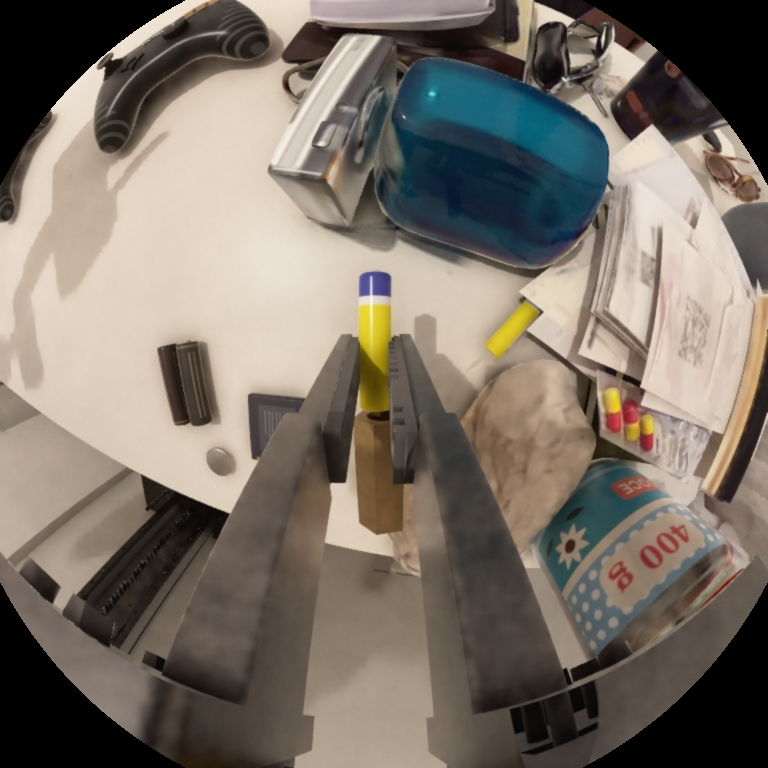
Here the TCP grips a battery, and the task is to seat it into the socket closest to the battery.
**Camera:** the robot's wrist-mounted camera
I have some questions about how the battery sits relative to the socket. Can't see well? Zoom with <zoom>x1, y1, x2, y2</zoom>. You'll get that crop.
<zoom>250, 310, 450, 510</zoom>
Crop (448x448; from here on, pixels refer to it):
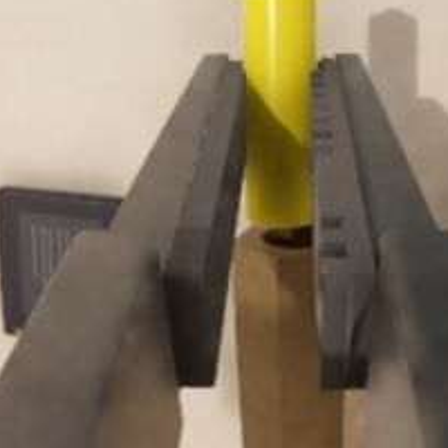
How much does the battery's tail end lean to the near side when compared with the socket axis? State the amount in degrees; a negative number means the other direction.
-4
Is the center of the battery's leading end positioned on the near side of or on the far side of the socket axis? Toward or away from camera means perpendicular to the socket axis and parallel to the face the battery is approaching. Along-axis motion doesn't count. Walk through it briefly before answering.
Leading end at (280, 222), socket at (296, 236)
Gap along the axis ≈ 3.4 mm
Pushed straight in, it lands at (280, 244)
Its miss has a component of 8.1 px to the near side
Scale that way ≈ 2.22 px/mm
Offset = 8.1 / 2.22 = 3.6 mm
So: near side
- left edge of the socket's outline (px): (260, 236)
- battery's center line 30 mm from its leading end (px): (280, 10)
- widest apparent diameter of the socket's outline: 73 px
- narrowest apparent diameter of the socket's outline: 23 px
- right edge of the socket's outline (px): (333, 235)
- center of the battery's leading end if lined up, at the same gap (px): (296, 214)
